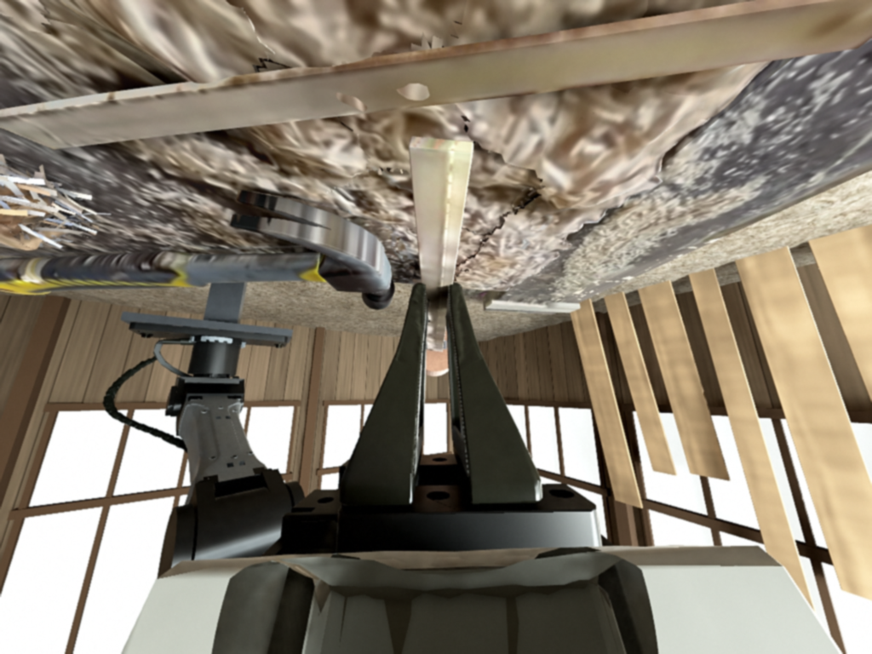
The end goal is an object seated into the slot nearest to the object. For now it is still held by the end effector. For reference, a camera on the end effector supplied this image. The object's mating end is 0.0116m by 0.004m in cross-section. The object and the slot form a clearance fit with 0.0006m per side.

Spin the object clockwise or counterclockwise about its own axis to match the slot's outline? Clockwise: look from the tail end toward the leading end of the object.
counterclockwise
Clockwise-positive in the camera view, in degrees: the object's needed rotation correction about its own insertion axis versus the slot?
-7°
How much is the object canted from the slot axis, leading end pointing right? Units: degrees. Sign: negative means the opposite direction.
1
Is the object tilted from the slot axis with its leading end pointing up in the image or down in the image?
down
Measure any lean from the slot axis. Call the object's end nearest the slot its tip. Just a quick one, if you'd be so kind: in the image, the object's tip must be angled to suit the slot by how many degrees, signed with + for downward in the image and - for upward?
-10°
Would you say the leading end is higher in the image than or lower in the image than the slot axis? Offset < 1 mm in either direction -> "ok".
lower
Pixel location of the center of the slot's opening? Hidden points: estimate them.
(435, 344)
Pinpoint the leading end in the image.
(435, 348)
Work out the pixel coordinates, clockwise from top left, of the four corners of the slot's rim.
(426, 341), (444, 341), (444, 348), (426, 348)
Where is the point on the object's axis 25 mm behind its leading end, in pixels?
(435, 335)
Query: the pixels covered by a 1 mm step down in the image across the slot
1.4
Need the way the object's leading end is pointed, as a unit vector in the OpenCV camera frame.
[-0.01, 0.40, 0.92]
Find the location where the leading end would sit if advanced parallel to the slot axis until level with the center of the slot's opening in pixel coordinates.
(435, 348)
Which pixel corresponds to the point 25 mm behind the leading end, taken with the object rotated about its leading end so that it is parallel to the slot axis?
(436, 342)
